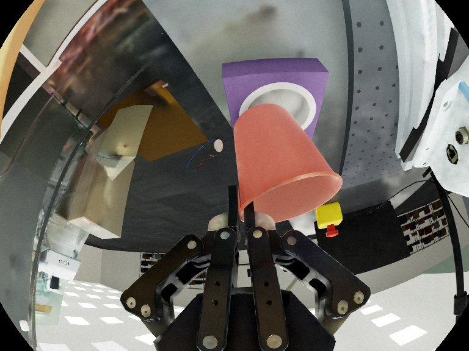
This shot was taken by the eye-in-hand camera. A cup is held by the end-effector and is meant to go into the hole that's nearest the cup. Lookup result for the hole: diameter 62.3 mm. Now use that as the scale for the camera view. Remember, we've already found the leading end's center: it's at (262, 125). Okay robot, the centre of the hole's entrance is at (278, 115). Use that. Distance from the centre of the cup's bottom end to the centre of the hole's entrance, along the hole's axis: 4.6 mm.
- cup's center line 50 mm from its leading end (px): (279, 167)
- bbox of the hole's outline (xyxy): [246, 88, 309, 136]
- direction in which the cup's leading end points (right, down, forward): [-0.19, -0.83, 0.52]
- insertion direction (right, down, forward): [-0.05, -0.87, 0.49]
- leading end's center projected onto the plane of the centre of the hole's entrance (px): (261, 122)
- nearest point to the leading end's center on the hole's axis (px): (279, 118)
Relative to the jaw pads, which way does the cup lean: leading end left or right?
left
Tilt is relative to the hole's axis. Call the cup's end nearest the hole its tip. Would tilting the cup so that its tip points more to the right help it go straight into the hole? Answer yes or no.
yes
